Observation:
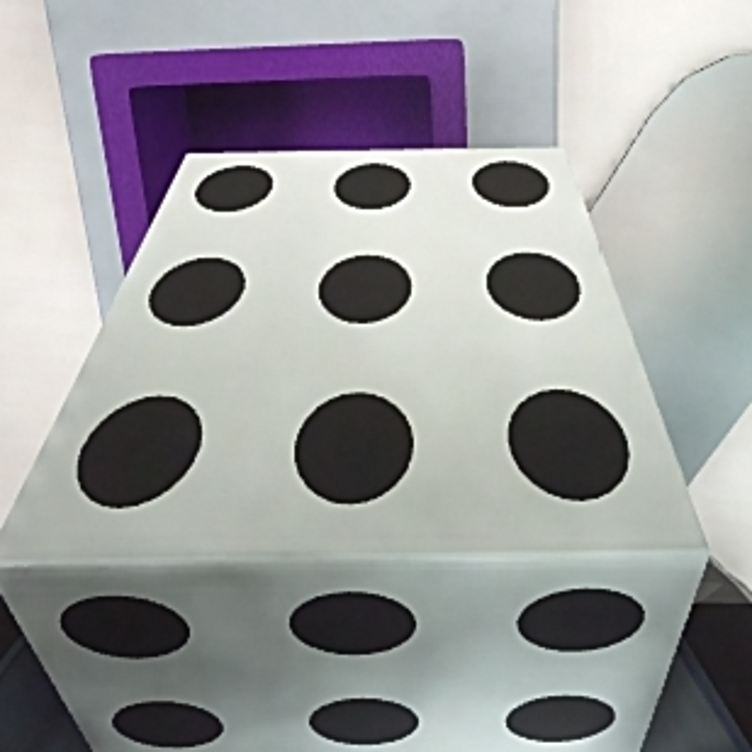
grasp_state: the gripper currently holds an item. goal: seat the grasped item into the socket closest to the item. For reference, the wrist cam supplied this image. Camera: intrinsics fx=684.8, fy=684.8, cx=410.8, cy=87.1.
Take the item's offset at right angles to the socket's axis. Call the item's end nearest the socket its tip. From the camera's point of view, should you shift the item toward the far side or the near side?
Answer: The far side

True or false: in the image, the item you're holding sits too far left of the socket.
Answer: False

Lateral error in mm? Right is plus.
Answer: 19.6 mm

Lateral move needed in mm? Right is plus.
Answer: -19.6 mm

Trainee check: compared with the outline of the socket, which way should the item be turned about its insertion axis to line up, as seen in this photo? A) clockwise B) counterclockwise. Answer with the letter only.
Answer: B

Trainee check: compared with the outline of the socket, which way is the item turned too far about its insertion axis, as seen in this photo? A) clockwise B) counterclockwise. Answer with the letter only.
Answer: A

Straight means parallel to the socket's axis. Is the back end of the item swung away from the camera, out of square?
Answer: Yes

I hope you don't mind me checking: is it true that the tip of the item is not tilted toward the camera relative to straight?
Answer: No

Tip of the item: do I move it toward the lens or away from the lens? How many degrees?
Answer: Away from the lens, 14°

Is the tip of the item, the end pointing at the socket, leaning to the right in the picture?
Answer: No
